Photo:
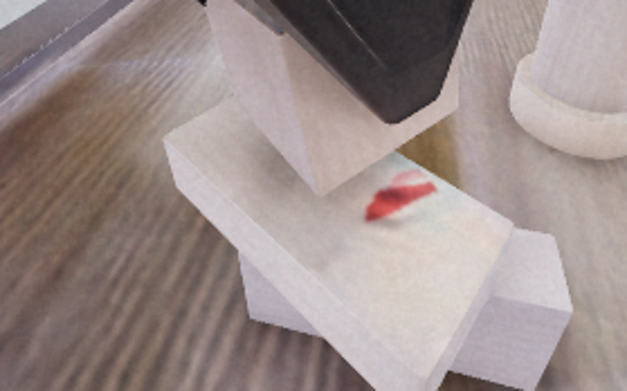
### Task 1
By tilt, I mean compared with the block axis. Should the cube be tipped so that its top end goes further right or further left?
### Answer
right

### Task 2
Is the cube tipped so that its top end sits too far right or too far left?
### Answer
left

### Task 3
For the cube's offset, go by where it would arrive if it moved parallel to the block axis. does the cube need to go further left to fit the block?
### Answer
yes

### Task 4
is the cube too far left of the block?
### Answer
no

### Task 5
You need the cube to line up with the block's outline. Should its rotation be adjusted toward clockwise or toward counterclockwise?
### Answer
It should be adjusted toward counterclockwise.

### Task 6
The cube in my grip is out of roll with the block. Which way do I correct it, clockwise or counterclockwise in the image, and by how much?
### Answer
Counterclockwise, by 12.0°.

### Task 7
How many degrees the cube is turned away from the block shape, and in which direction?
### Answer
12.0° clockwise

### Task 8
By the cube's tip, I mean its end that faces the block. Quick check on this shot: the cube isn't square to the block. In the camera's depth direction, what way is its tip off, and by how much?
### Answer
Away from the camera, 3.4°

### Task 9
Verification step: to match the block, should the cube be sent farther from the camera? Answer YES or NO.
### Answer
NO

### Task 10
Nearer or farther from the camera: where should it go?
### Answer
nearer
